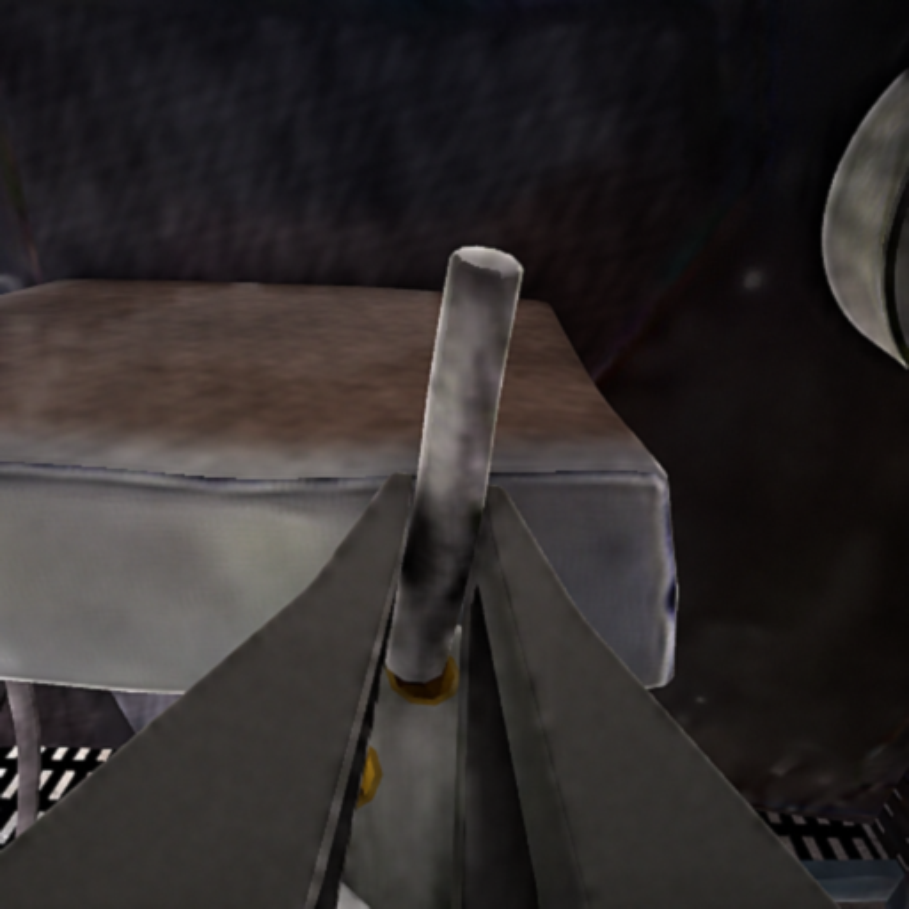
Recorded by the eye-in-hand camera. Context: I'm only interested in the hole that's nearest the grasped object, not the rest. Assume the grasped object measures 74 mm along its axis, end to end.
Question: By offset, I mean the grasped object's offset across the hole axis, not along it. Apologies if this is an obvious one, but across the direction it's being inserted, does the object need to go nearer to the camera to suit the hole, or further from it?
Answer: further

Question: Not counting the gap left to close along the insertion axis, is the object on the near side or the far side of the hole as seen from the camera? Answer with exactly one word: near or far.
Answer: near

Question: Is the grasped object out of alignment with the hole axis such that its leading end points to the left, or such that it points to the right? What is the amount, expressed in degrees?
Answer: 0 degrees

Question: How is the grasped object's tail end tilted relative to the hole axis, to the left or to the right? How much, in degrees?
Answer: 0 degrees

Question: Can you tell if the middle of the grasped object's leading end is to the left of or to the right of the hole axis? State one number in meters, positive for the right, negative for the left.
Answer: -0.0023

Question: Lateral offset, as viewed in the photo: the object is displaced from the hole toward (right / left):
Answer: Left
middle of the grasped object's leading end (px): (414, 657)
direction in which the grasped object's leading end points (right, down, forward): [-0.16, 0.79, 0.60]
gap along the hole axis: 0.0154 m
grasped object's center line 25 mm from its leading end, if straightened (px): (435, 562)
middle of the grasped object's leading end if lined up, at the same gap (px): (434, 626)
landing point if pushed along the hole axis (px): (404, 704)
